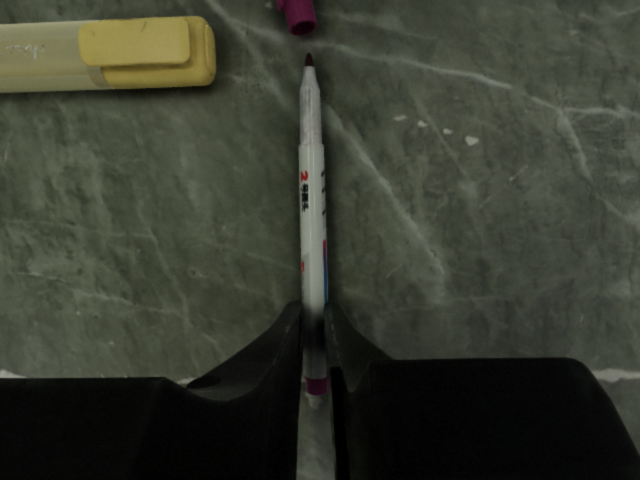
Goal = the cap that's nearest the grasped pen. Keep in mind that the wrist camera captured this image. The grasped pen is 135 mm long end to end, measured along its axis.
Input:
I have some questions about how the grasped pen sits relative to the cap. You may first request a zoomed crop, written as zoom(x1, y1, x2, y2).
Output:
zoom(210, 0, 370, 160)
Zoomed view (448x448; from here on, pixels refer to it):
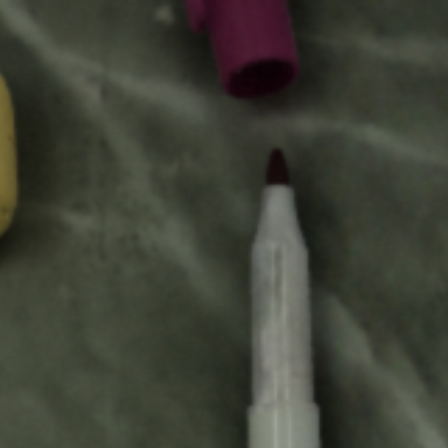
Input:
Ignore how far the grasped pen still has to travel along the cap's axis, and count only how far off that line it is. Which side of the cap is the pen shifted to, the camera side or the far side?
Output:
The far side, 1.9 mm.
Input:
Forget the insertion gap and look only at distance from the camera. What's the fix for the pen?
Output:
Move it toward the camera.
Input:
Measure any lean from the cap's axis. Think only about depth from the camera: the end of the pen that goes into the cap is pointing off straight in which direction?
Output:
Away from the camera
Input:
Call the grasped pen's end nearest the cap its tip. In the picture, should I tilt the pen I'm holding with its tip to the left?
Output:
Yes
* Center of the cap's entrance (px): [261, 79]
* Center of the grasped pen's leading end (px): [276, 148]
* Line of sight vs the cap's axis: 65.8°
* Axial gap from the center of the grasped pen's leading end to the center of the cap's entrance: 8.4 mm
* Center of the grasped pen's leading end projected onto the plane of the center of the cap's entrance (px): [262, 85]
